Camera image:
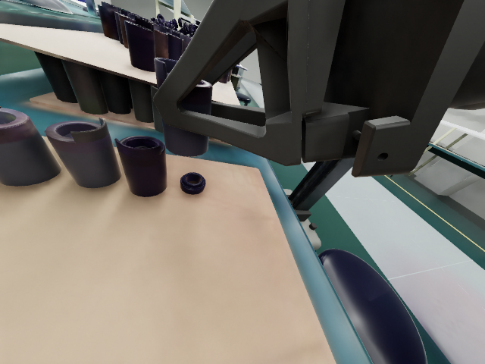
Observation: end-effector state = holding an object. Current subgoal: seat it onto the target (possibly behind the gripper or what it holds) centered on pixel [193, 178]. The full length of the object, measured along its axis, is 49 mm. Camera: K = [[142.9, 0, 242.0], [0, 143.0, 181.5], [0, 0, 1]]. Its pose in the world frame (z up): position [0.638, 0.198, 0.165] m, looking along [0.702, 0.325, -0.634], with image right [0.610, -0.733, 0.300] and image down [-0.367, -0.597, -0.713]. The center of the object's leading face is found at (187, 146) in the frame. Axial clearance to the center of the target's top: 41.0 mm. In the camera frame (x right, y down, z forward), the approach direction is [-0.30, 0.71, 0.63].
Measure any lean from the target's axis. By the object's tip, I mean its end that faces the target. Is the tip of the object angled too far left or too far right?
Too far right

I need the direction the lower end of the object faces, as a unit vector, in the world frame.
[0.04, -0.07, -1.00]

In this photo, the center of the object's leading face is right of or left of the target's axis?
Left

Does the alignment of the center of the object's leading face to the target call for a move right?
Yes

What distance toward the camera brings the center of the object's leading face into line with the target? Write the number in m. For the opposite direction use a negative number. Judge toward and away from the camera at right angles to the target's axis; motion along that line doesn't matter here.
-0.009

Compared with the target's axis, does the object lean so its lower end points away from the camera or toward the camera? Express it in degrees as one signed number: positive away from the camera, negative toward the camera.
-2

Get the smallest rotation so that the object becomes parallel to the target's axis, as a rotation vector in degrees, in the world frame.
[4, 2, 0]

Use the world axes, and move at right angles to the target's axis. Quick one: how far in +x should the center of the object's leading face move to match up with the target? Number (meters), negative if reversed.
0.011

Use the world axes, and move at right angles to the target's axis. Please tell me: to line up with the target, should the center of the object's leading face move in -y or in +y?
+y

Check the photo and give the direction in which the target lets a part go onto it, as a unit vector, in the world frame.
[0.00, 0.00, -1.00]
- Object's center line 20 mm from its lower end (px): (187, 119)
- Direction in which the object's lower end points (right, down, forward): [-0.22, 0.74, 0.63]
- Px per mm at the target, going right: 1.0
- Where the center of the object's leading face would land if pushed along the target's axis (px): (185, 184)
